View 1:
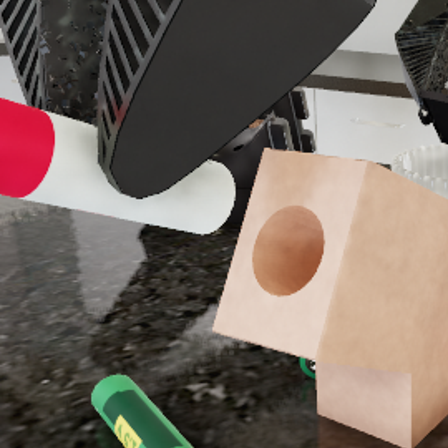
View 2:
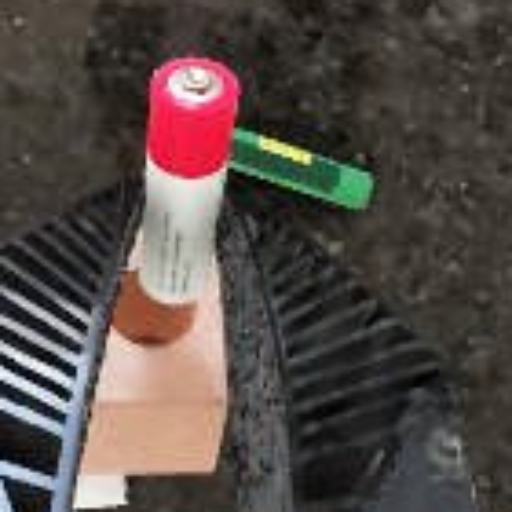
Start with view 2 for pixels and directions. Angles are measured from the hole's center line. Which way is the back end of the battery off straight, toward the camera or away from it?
Away from the camera, by 4°.

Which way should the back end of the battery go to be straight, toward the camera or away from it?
Toward the camera, by 4°.

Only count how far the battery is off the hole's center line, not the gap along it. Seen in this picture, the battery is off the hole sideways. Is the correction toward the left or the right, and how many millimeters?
Toward the left, 4 mm

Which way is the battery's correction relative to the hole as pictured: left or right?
Left

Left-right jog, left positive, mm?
4 mm

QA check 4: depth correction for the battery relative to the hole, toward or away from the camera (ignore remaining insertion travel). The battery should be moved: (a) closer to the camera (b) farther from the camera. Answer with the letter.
b

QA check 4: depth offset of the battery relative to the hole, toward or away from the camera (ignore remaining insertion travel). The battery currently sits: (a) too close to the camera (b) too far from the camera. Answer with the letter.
a

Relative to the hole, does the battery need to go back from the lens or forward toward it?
Back from the lens, 5 mm.
